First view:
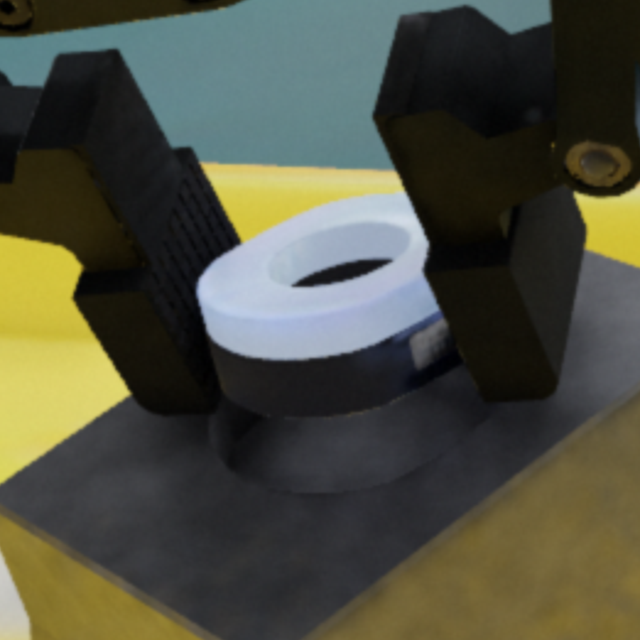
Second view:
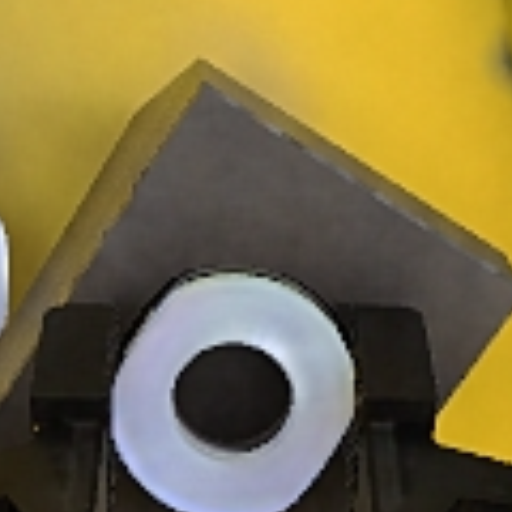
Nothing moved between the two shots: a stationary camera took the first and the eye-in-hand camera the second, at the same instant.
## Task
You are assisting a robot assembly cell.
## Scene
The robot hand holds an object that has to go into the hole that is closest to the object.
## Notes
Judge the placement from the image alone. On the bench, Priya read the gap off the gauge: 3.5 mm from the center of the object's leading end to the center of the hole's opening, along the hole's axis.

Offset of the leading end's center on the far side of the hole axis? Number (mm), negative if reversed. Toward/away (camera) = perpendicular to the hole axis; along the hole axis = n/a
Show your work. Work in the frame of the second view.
The second view: leading end at [231, 383], hole at [230, 390]
The first view: leading end at [361, 348], hole at [364, 391]
Let g be the gap along the axis, d the offset away from the second view's camera, and s the offset to the right in the second view
s ≈ 0.2 mm
In the second view it looks -0.7 mm out along the axis: 0.36 g + 0.93 d = -0.7
In the first view it looks 4.0 mm out along the axis: 0.83 g - 0.52 d - 0.18 s = 4.0
Solving: g = 3.5 mm, d = -2.1 mm
=> -2.1
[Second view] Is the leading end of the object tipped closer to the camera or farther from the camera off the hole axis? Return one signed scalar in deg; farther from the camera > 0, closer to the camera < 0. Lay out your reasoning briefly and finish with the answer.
If it were straight, the object would be seen about 21° from end-on
It's seen about 13° from end-on
Its tail end leans 21 - 13 = 8° closer to the camera, so its leading end points farther from the camera
=> 8
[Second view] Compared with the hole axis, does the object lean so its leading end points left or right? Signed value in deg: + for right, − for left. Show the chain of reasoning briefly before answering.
Leading end at [231, 383]
10 mm back along its center line: [232, 403]
If it were straight, that would be at [235, 416]
The difference has a component of 1.0 px left
At about 9.24 px/mm, that's 1.0 / 9.24 = 0.1 mm
Its tail end leans asin(0.1 / 10) = 1° that way, so its leading end points right
=> 1
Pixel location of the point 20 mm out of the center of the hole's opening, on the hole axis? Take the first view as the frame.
[312, 212]
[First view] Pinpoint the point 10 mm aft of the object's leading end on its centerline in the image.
[337, 252]
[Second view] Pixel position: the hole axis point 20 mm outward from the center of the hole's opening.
[237, 457]
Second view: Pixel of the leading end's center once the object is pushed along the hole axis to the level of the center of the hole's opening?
[230, 373]
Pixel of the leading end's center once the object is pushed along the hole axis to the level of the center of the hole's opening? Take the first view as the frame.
[369, 378]
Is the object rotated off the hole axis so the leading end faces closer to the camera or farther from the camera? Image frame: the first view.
closer
